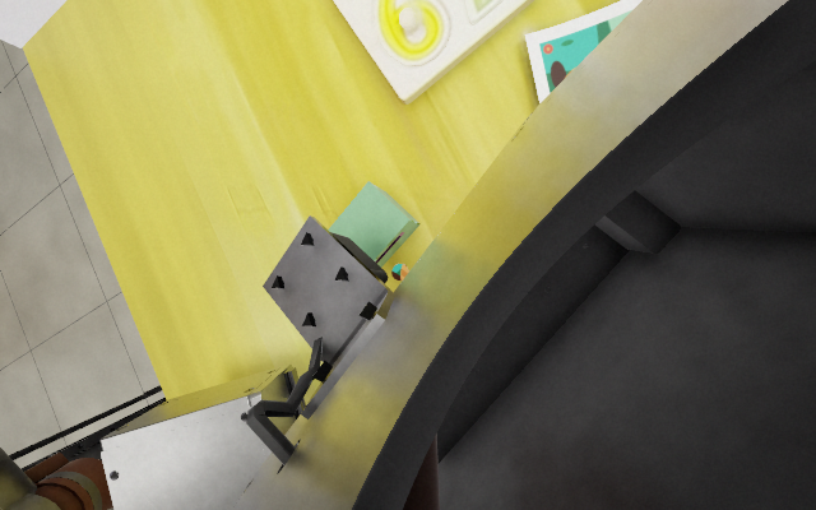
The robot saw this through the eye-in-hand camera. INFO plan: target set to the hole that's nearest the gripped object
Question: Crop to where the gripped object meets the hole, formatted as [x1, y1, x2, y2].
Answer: [310, 200, 440, 330]
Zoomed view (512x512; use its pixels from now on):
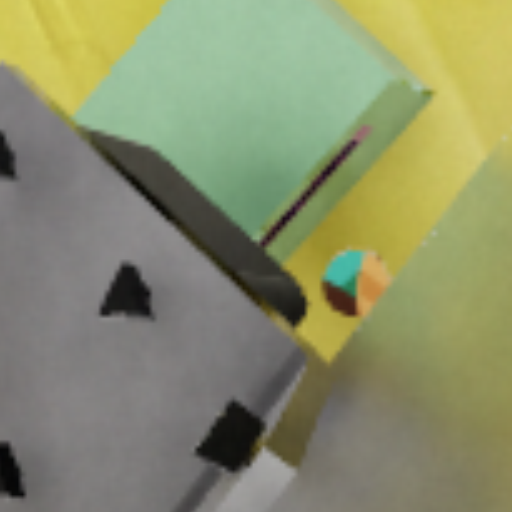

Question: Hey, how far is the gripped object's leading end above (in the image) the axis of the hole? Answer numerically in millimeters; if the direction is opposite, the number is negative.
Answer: 0

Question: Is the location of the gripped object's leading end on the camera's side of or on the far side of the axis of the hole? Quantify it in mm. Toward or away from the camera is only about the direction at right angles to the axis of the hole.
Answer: Unclear from this view: somewhere between 13 mm to the camera's side and 3 mm to the far side. I'd look again from closer, or from another side.

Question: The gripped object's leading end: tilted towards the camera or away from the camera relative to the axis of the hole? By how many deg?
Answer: towards, 7°

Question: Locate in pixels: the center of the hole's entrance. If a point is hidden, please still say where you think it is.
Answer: (285, 219)

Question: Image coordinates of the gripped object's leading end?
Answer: (330, 263)

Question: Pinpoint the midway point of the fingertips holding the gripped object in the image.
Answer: (471, 371)

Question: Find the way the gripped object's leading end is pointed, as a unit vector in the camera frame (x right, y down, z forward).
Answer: [-0.80, -0.60, 0.00]

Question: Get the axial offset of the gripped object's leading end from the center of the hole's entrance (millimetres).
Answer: 10 mm

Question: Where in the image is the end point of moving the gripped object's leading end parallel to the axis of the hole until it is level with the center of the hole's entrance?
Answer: (280, 214)

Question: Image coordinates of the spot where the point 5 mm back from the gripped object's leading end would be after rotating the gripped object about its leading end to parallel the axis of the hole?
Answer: (354, 286)
